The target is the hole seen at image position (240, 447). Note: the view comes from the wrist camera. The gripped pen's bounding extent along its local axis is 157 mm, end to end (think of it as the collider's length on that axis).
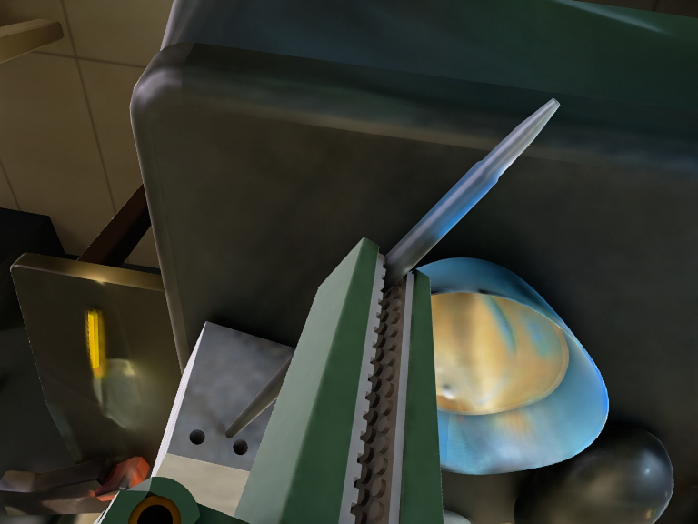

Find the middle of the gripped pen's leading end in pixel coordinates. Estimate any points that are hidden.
x=229, y=434

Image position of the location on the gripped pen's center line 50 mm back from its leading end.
x=292, y=370

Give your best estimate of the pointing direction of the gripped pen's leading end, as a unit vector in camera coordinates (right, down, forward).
[-0.54, 0.61, 0.58]

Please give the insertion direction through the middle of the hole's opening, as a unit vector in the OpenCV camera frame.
[-0.43, 0.66, 0.62]

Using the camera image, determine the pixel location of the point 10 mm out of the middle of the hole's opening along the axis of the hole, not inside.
x=248, y=435

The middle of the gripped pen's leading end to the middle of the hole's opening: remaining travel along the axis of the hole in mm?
1.4 mm

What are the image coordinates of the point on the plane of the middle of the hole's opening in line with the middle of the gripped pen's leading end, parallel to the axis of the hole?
x=228, y=436

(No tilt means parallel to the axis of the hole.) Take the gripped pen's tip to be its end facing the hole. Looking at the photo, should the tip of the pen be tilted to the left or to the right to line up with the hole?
To the right.

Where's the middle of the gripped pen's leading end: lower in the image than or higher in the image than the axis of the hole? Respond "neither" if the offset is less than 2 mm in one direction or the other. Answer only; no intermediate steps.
Higher

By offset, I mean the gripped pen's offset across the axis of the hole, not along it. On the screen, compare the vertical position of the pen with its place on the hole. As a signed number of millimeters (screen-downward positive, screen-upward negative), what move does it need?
+3.2 mm

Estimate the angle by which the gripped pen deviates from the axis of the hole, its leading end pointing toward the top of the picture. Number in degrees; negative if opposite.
1
